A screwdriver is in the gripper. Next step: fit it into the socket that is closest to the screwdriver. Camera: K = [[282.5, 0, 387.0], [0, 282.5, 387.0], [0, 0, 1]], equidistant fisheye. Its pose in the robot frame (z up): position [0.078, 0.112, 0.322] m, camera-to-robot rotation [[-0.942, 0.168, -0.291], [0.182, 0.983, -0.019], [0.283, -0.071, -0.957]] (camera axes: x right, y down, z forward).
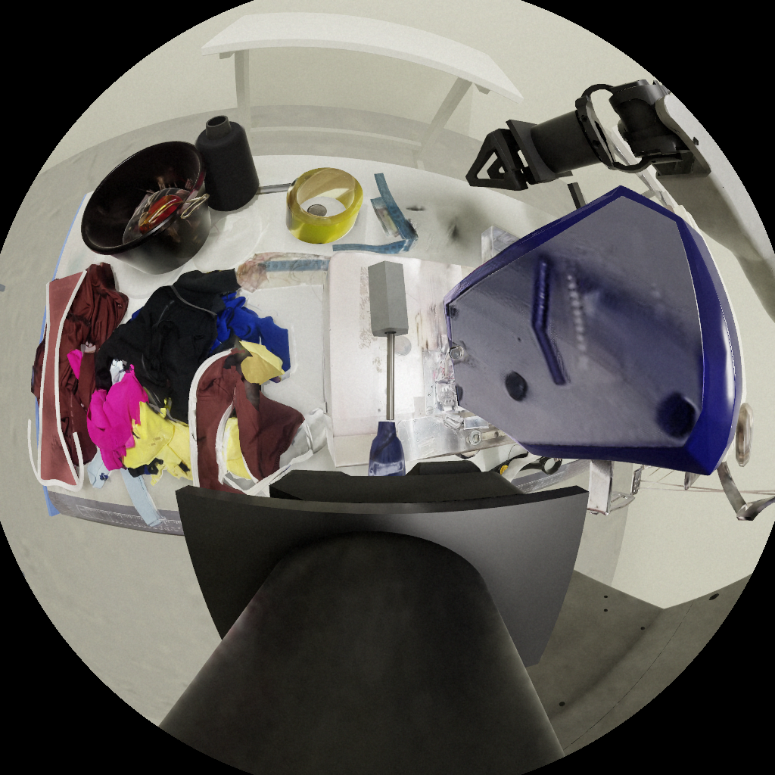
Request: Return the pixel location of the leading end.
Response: (390, 334)
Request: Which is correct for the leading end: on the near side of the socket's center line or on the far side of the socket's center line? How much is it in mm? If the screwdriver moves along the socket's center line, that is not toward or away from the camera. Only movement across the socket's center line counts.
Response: Hard to tell from this view: probably between 3.0 mm to the near side and 8.0 mm to the far side. I'd look again from closer, or from another side.
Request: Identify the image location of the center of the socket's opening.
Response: (390, 332)
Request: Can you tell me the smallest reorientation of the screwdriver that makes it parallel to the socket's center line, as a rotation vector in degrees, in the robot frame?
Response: [-4, 0, 5]
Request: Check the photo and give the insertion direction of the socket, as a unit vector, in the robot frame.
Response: [-0.12, -0.99, 0.00]
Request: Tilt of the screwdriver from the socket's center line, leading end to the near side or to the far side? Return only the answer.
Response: far side
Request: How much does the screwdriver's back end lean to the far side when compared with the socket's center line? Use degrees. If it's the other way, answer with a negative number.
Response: -6
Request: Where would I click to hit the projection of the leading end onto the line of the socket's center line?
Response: (390, 333)
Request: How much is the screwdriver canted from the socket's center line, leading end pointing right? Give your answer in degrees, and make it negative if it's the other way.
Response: +4
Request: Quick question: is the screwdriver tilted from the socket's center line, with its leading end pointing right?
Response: yes
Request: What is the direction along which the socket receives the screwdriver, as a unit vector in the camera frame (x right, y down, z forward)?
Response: [-0.07, -1.00, 0.05]
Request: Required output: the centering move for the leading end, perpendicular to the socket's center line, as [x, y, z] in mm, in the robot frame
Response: [1.0, -0.1, 2.2]
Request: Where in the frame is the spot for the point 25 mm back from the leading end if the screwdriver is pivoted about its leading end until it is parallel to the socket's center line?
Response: (393, 374)
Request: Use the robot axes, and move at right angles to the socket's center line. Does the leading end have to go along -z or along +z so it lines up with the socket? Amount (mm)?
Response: +z, 2.2 mm
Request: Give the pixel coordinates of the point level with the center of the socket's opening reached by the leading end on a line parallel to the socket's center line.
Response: (390, 333)
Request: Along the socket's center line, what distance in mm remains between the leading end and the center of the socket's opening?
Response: 0.5 mm
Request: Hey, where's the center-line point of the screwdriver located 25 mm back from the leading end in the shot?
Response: (391, 374)
